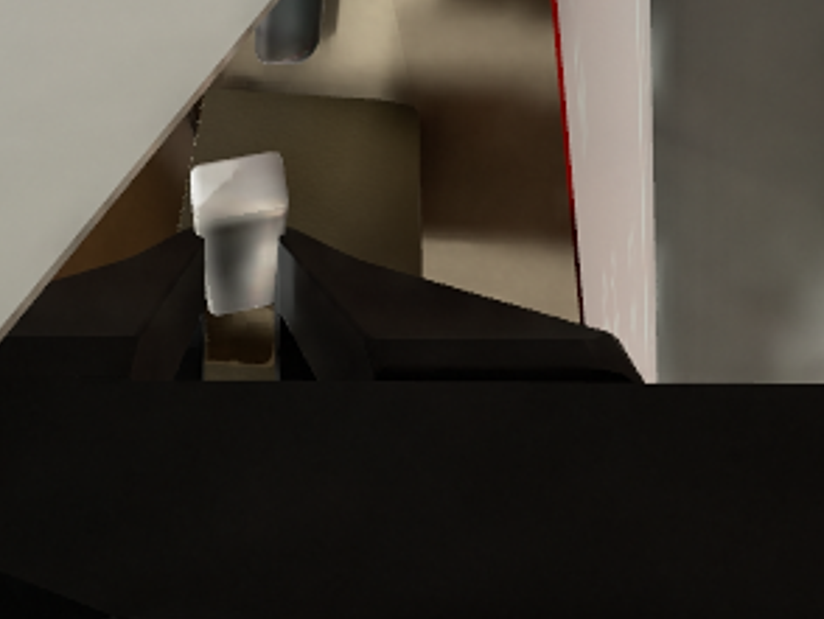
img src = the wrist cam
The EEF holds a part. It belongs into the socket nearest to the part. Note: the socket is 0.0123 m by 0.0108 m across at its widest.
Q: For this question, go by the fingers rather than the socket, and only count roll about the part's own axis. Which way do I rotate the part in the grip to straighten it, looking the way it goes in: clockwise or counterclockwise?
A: clockwise
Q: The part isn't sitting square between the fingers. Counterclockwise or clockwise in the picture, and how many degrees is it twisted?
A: Counterclockwise, 6°
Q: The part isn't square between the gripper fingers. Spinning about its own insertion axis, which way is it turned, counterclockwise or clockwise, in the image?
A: counterclockwise
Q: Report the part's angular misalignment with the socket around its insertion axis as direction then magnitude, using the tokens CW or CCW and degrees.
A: CCW 12
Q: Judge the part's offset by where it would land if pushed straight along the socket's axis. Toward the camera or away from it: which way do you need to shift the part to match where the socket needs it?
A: Away
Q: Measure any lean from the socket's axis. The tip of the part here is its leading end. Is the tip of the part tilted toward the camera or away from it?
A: away
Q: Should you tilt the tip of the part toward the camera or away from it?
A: toward
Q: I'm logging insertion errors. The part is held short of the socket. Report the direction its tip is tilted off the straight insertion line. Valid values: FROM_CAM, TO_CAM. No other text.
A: FROM_CAM
